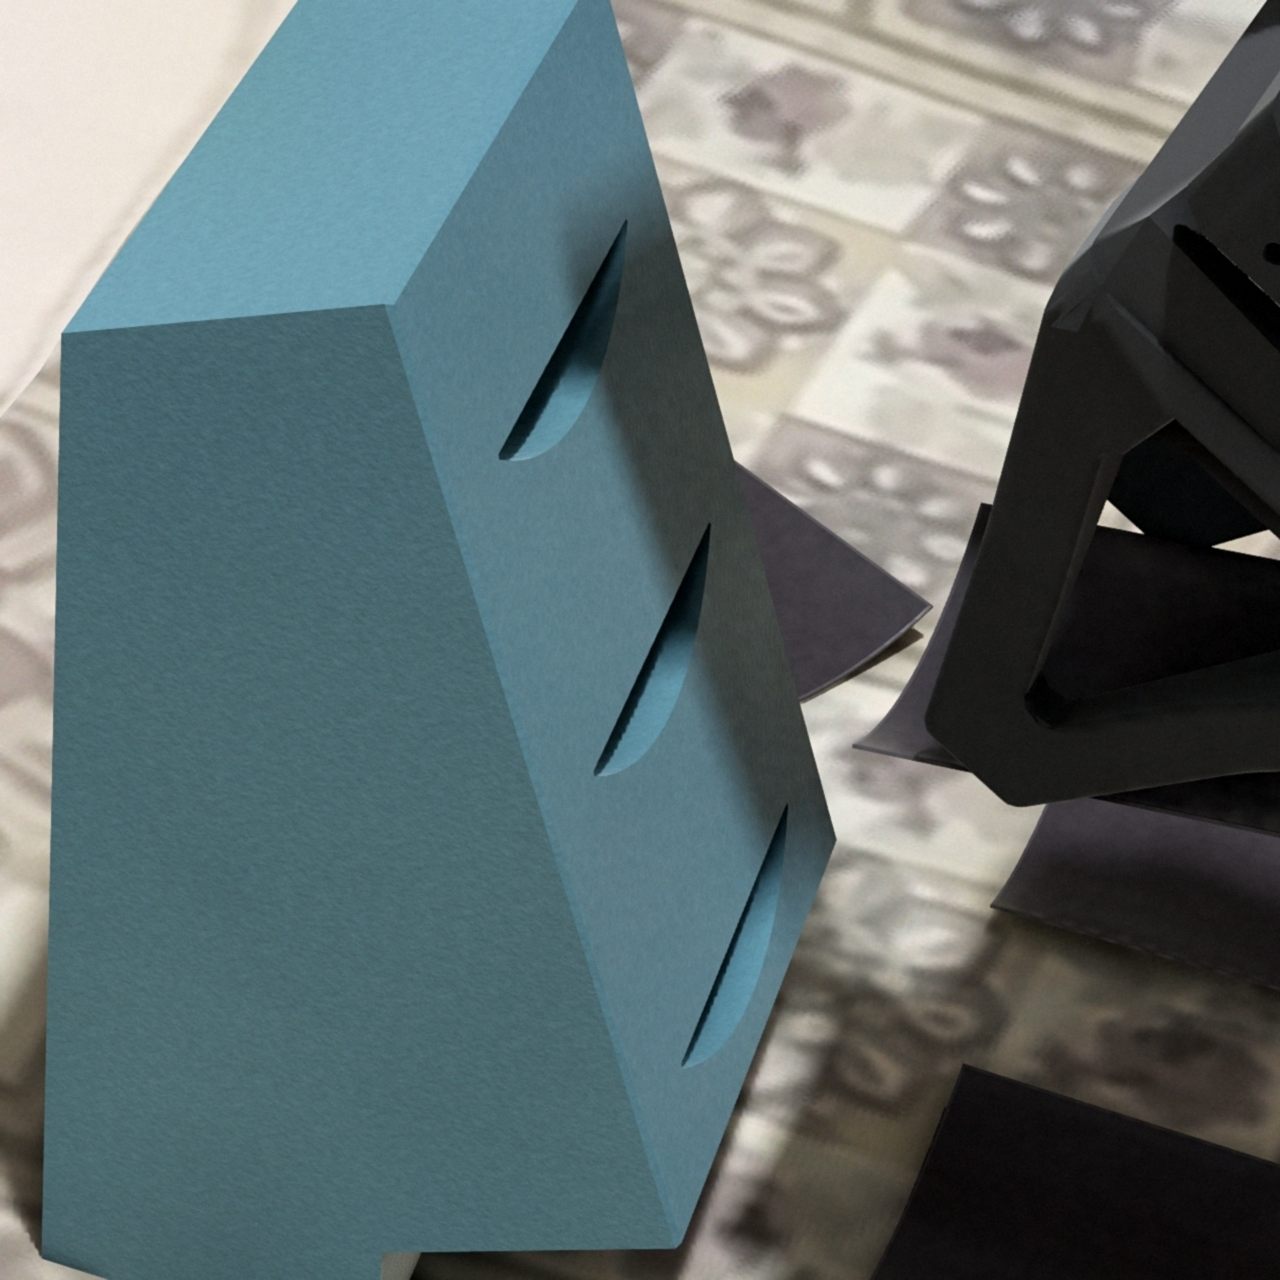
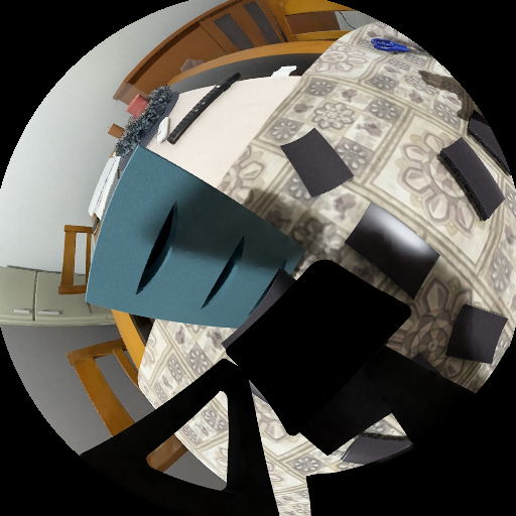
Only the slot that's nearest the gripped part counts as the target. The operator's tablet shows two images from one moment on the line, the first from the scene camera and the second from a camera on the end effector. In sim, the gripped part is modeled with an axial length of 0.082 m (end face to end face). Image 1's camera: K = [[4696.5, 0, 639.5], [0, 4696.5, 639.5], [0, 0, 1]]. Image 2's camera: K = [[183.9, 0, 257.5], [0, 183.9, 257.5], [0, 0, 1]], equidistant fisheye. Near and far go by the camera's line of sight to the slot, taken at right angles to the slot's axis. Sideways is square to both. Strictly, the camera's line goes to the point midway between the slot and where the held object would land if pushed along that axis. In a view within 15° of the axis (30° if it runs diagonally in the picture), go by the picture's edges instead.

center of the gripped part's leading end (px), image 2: x=251, y=310
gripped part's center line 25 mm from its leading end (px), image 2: x=287, y=349
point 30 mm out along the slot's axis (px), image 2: x=251, y=309
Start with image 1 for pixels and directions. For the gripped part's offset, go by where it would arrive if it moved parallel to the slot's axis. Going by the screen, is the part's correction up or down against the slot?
The correction is down on the screen.
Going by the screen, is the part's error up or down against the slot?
The error is up on the screen.
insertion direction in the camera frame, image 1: [-0.94, 0.06, 0.35]
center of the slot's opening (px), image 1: x=663, y=675
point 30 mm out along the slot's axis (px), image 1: x=907, y=660
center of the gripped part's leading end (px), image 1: x=918, y=643
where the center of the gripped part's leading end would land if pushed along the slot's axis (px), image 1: x=661, y=659
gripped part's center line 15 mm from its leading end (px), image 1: x=1043, y=668
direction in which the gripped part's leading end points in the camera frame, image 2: [-0.63, -0.58, 0.51]
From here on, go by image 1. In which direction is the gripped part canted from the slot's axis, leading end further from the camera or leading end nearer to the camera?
nearer
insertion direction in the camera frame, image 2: [-0.53, -0.46, 0.72]
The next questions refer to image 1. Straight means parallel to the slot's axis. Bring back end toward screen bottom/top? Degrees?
Toward screen top, 15°
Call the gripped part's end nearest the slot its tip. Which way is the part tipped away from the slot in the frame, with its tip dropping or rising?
rising
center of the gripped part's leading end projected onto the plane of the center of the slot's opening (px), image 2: x=224, y=275
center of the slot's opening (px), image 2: x=226, y=276
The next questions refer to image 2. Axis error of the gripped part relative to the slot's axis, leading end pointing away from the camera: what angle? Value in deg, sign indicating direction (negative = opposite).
-15
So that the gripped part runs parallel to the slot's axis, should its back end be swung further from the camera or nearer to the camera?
nearer
